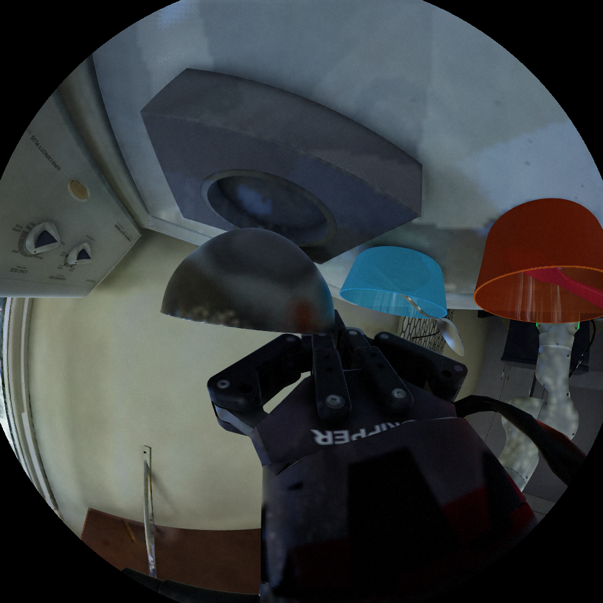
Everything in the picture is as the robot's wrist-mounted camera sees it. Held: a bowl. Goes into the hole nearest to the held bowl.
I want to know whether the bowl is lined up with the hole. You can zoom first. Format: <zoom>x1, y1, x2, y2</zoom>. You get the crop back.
<zoom>160, 40, 420, 300</zoom>
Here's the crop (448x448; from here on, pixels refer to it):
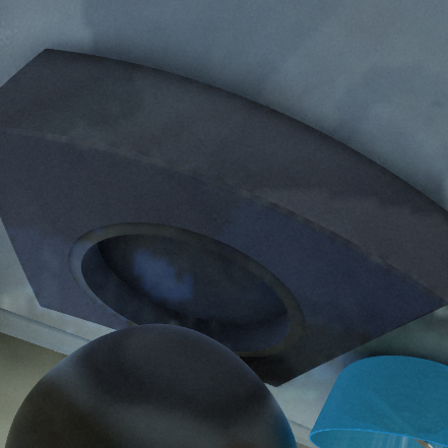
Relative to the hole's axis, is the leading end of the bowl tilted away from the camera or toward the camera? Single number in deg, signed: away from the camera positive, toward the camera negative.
-1
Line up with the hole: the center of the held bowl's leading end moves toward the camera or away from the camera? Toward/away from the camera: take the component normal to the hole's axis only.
Toward
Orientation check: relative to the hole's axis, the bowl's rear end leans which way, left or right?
Right
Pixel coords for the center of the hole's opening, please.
(182, 303)
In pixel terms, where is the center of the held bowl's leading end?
(172, 338)
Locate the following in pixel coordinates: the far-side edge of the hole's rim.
(169, 338)
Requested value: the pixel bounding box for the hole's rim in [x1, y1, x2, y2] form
[81, 234, 289, 351]
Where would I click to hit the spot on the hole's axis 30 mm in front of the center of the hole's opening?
(154, 377)
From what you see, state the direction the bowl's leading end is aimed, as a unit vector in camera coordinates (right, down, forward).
[0.12, -0.99, 0.07]
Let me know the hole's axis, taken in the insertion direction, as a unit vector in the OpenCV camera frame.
[0.27, -0.95, 0.12]
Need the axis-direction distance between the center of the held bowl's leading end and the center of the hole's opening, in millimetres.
4.6 mm
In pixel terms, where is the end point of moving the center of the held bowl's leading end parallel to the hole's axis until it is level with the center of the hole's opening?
(175, 329)
